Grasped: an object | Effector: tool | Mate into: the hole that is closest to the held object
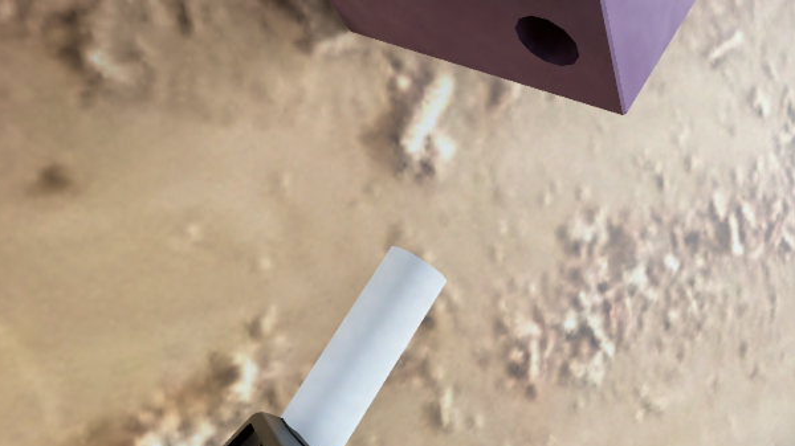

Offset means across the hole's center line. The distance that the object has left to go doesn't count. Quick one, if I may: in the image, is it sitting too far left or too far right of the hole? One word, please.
right
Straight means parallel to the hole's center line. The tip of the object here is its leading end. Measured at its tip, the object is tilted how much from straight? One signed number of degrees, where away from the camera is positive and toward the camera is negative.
+2°
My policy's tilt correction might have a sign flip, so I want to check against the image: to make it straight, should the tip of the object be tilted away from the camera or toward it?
The tip should be tilted toward the camera.
